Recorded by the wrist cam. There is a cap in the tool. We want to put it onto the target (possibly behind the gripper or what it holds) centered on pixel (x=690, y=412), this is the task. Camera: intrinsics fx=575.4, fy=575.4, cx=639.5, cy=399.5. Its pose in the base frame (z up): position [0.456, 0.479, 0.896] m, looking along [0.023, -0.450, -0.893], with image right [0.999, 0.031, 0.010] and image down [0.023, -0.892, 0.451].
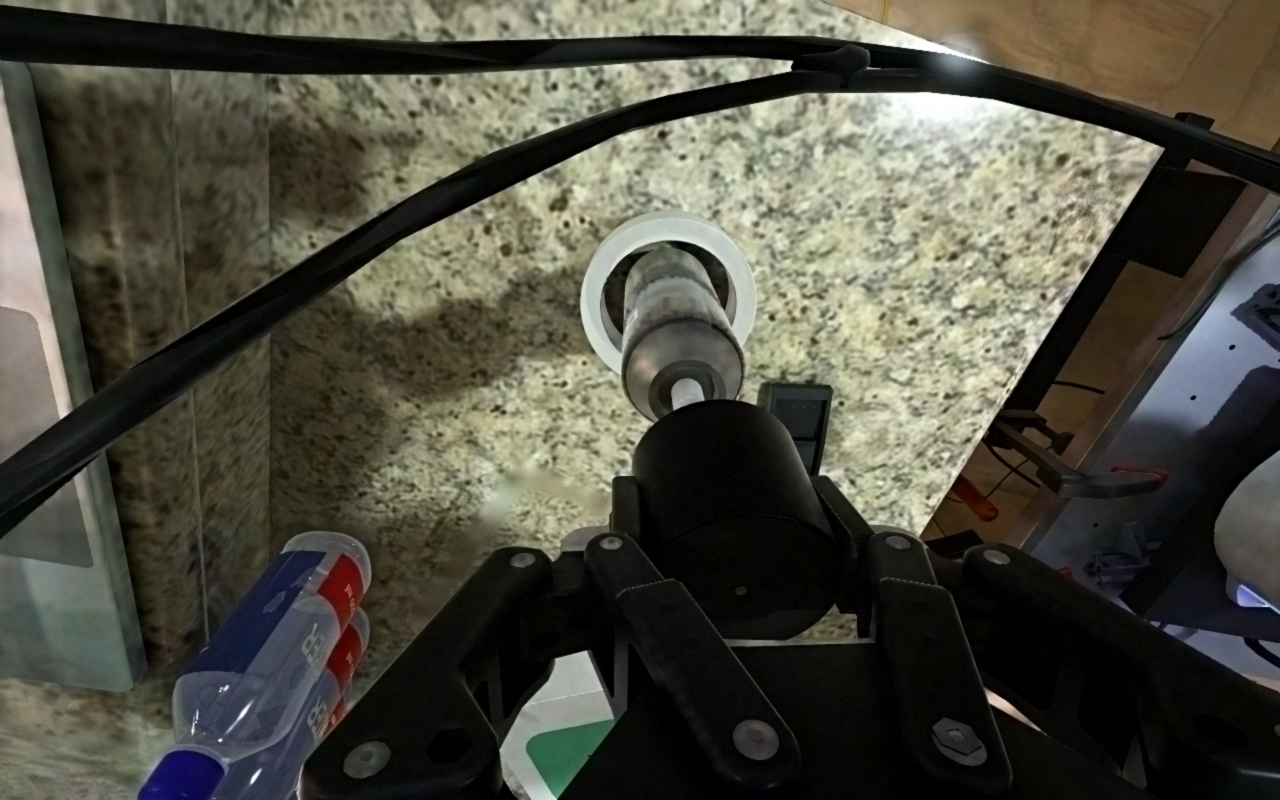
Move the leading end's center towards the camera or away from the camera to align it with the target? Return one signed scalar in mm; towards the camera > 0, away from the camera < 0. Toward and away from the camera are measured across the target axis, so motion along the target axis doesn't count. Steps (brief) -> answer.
Leading end at [713, 467], target at [690, 412]
Gap along the axis ≈ 32.1 mm
Pushed straight on, it lands at [702, 418]
Its miss has a component of 7.8 px away from the camera
Scale that way ≈ 2.42 px/mm
Offset = 7.8 / 2.42 = 3.2 mm
Answer: 3.2

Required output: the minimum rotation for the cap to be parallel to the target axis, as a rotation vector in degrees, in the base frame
[-6, -2, 0]

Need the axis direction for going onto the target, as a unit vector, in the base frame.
[0.00, 0.00, -1.00]

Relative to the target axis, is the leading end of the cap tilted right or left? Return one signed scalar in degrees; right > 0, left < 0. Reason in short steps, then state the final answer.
Leading end at [713, 467]
30 mm back along its center line: [729, 538]
If it were straight, that would be at [727, 530]
The difference has a component of 0.9 px right
At about 3.75 px/mm, that's 0.9 / 3.75 = 0.2 mm
Its back end leans asin(0.2 / 30) = 0° that way
Answer: 0

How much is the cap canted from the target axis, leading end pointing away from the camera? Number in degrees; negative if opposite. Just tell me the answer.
-6
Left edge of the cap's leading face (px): [633, 483]
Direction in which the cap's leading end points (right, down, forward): [-0.04, -0.54, 0.84]
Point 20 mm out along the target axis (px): [695, 441]
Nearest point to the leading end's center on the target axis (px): [699, 461]
